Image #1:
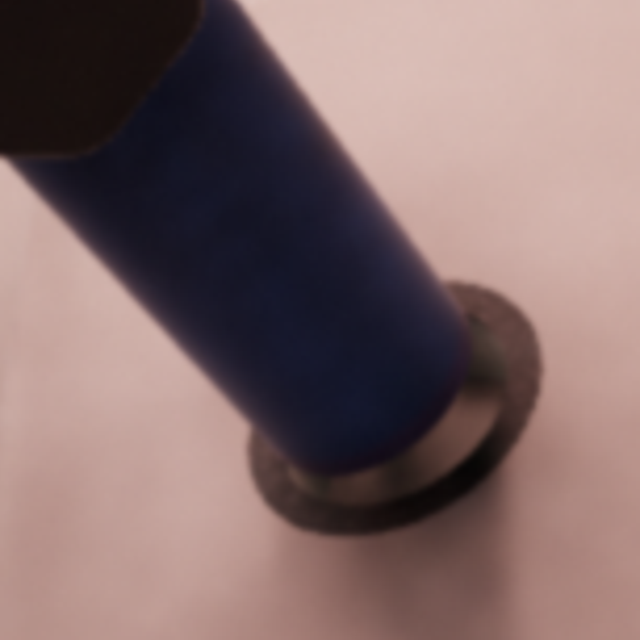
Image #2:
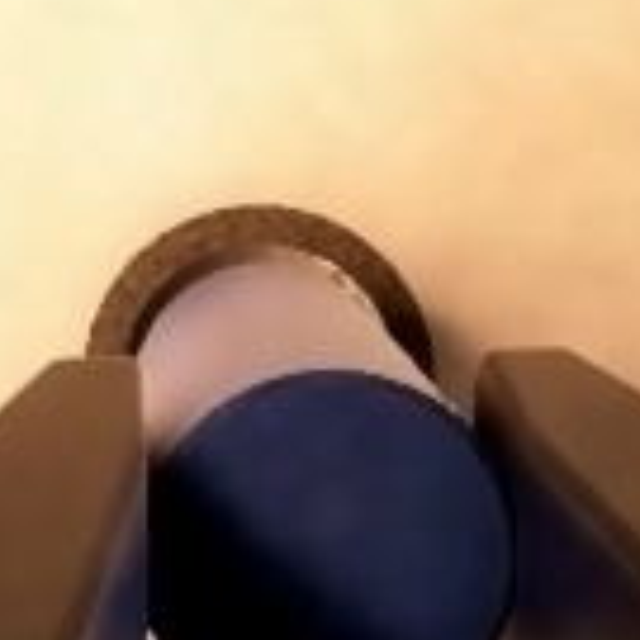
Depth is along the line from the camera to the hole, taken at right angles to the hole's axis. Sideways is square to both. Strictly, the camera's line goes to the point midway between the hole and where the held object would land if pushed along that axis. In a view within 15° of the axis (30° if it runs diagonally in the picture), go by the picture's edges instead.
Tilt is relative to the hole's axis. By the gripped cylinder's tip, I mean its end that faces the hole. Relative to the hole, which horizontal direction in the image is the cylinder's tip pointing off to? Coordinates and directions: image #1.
Right
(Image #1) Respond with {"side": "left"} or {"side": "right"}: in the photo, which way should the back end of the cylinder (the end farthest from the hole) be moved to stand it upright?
{"side": "right"}
